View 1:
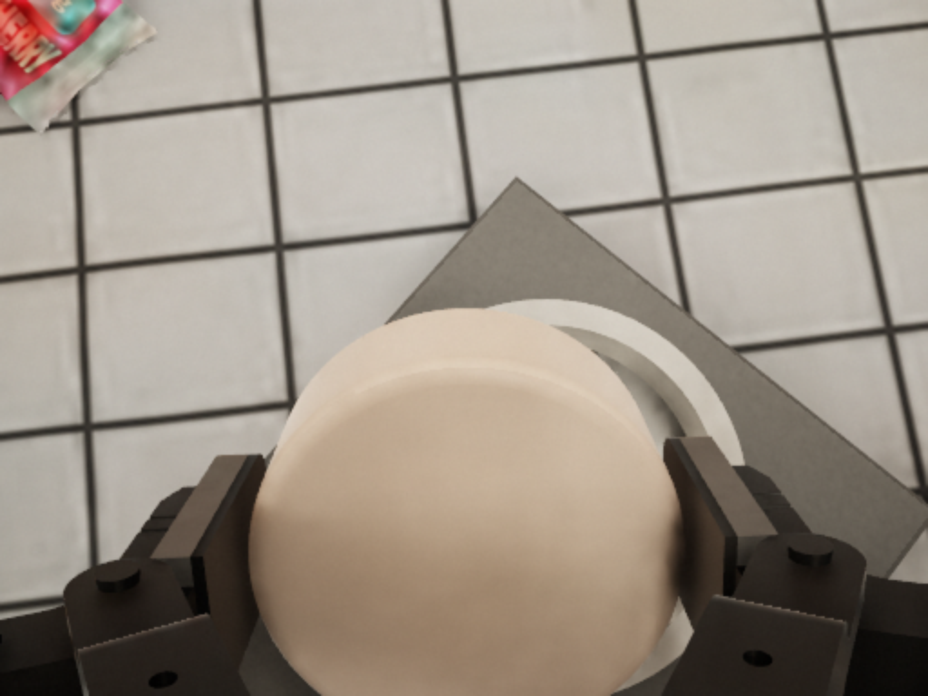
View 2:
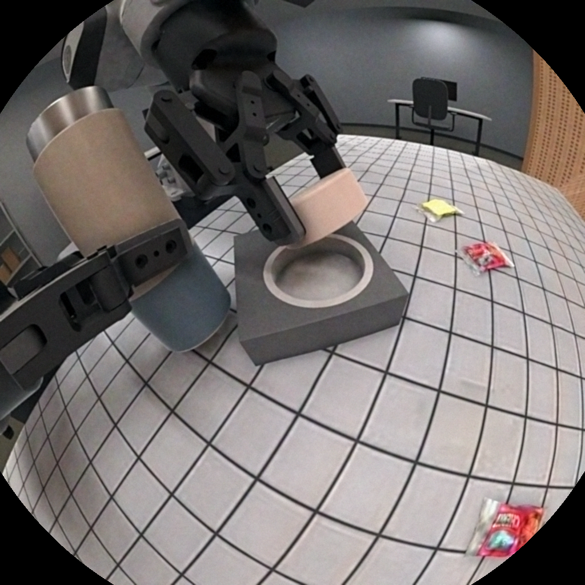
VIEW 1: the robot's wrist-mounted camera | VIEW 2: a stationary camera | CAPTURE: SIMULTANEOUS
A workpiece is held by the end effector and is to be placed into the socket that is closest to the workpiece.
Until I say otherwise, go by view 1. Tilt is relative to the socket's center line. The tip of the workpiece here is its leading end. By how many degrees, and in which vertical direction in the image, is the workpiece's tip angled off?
31° up
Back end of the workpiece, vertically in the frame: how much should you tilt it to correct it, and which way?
31°, up
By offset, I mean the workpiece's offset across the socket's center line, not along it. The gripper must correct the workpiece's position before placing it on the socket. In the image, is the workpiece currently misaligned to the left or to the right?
To the left
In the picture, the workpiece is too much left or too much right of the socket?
Too much left
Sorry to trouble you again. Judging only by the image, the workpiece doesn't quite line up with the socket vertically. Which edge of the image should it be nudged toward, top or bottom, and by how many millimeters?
Top, 0.7 mm
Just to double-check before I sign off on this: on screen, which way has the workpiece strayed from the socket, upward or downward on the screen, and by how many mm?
Downward, 0.7 mm
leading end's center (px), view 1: [465, 488]
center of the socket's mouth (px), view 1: [549, 492]
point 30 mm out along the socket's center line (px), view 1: [565, 481]
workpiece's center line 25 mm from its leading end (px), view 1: [467, 568]
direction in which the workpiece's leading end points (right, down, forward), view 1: [-0.01, -0.33, 0.94]
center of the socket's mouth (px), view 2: [317, 264]
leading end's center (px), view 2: [326, 222]
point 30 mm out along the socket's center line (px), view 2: [313, 227]
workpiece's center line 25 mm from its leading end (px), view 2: [306, 191]
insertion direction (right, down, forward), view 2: [0.15, 0.67, 0.73]
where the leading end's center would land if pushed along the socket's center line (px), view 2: [328, 251]
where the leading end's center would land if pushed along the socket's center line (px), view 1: [465, 496]
